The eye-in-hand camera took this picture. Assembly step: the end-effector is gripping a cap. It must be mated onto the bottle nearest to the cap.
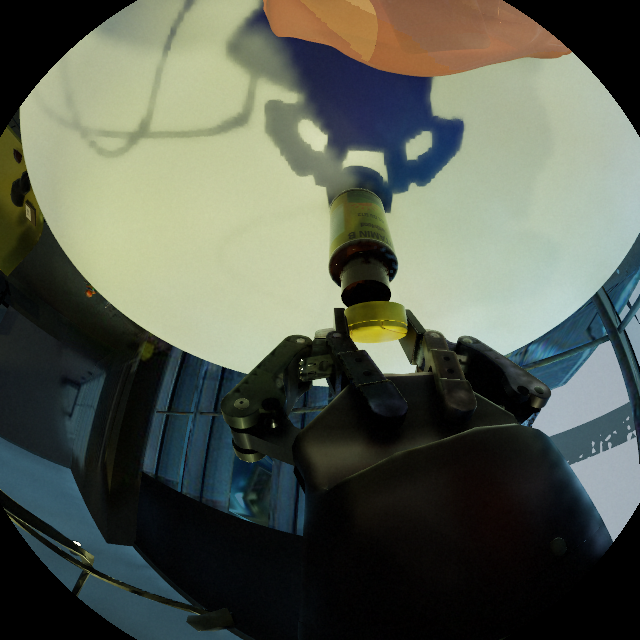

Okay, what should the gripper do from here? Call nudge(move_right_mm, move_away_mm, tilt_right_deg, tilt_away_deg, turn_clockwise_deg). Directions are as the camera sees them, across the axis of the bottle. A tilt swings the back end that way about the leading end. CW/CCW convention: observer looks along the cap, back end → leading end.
nudge(-4.4, -6.2, 1, -18, 0)
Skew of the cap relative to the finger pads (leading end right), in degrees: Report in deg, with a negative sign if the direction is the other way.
-1
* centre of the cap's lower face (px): [374, 311]
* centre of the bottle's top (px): [366, 296]
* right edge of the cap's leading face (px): [405, 309]
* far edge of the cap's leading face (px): [375, 319]
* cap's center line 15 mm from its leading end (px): [376, 334]
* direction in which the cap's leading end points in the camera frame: [0.00, -0.96, 0.27]
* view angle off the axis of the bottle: 51°
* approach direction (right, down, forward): [0.04, -0.83, 0.56]
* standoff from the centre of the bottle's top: 8 mm
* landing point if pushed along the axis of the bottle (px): [373, 302]
